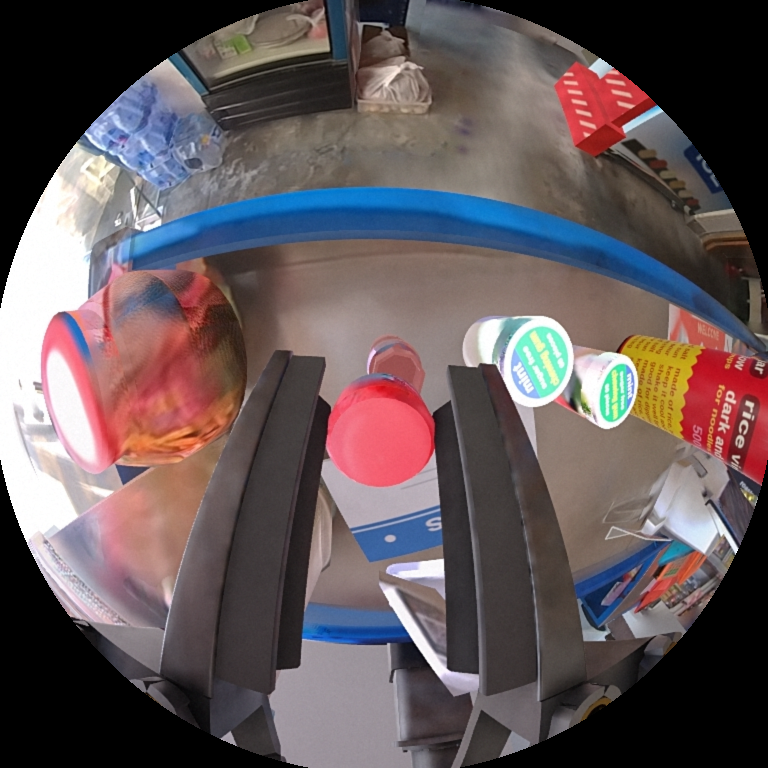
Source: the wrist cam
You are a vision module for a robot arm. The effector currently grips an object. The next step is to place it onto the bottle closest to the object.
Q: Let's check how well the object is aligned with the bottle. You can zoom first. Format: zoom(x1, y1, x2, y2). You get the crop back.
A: zoom(250, 300, 430, 480)
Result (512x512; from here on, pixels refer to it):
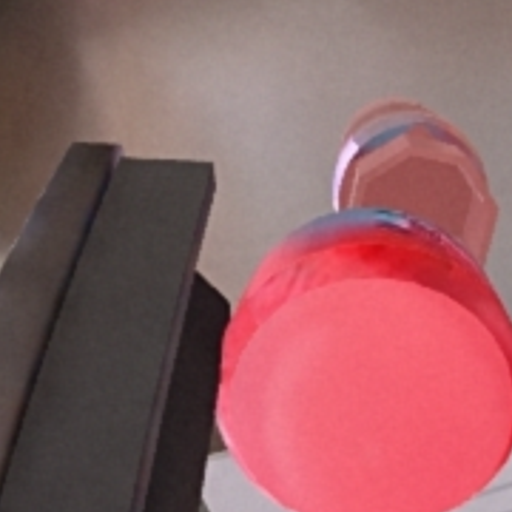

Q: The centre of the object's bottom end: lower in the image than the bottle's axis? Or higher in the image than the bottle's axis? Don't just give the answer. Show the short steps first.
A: Leading end at [369, 335], bottle at [422, 222]
Gap along the axis ≈ 34.1 mm
Pushed straight on, it lands at [366, 256]
Its miss has a component of 33.9 px toward the bottom of the picture
Scale that way ≈ 6.4 px/mm
Offset = 33.9 / 6.4 = 5.3 mm
Answer: Lower

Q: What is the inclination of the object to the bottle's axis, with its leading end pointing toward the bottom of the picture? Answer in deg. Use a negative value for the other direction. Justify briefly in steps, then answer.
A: Leading end at [369, 335]
20 mm back along its center line: [372, 418]
If it were straight, that would be at [373, 417]
The difference has a component of 1.3 px toward the bottom of the picture
At about 10.33 px/mm, that's 1.3 / 10.33 = 0.1 mm
Its tail end leans asin(0.1 / 20) = 0° that way
Answer: 0

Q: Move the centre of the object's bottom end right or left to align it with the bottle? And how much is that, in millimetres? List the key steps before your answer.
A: Leading end at [369, 335], bottle at [422, 222]
Gap along the axis ≈ 34.1 mm
Pushed straight on, it lands at [366, 256]
Its miss has a component of 56.4 px left
Scale that way ≈ 6.57 px/mm
Offset = 56.4 / 6.57 = 8.6 mm
Answer: 8.6 mm right
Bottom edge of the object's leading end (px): [370, 450]
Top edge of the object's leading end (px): [369, 206]
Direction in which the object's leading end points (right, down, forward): [-0.02, -0.24, 0.97]
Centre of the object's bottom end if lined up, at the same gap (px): [448, 288]
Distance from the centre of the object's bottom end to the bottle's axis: 10.1 mm
